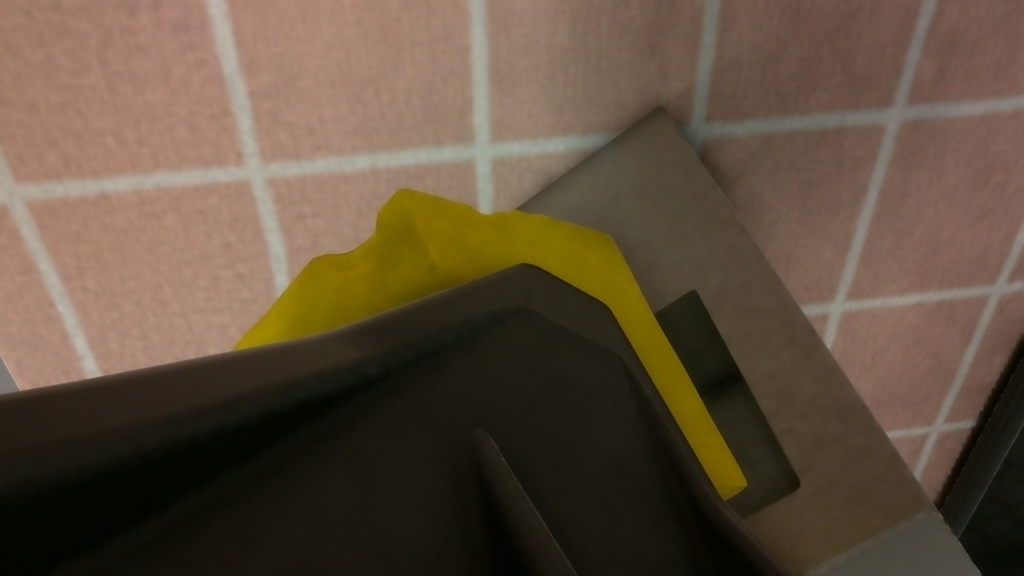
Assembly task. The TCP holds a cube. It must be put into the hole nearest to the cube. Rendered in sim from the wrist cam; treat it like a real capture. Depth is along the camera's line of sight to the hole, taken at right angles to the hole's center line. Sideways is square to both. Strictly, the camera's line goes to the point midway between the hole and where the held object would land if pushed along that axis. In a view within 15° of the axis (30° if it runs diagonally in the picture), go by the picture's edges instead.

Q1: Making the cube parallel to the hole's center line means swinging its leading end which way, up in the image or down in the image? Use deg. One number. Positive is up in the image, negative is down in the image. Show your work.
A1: Leading end at (574, 425)
10 mm back along its center line: (519, 423)
If it were straight, that would be at (526, 384)
The difference has a component of 33.9 px down in the image
At about 8.87 px/mm, that's 33.9 / 8.87 = 3.8 mm
Its tail end leans asin(3.8 / 10) = 22° that way, so its leading end points up in the image
Final answer: -22
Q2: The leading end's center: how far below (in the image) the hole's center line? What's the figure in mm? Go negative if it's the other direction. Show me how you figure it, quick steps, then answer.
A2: Leading end at (574, 425), hole at (626, 444)
Gap along the axis ≈ 10.0 mm
Pushed straight in, it lands at (616, 463)
Its miss has a component of 20.7 px down in the image
Scale that way ≈ 7.81 px/mm
Offset = 20.7 / 7.81 = 2.7 mm
Final answer: +2.7
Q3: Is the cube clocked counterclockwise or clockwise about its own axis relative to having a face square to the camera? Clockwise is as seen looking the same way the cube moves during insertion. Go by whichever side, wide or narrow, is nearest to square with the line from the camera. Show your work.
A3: Across its leading end, its midline runs from (522, 312) to (634, 558)
Square to the camera, that would run from (578, 287) to (569, 571)
So it's rolled about 32° counterclockwise
Final answer: Counterclockwise
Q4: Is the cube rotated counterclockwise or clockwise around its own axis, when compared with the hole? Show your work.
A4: Across its leading end, its midline runs from (522, 312) to (634, 558)
Matched to the hole, that would run from (516, 318) to (642, 553)
So it's rolled about 4° clockwise
Final answer: Clockwise
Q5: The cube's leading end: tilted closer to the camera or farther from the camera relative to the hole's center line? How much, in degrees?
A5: Farther, 14°
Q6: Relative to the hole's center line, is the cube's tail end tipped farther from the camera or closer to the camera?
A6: Closer
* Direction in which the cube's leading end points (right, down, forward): [0.67, 0.14, 0.73]
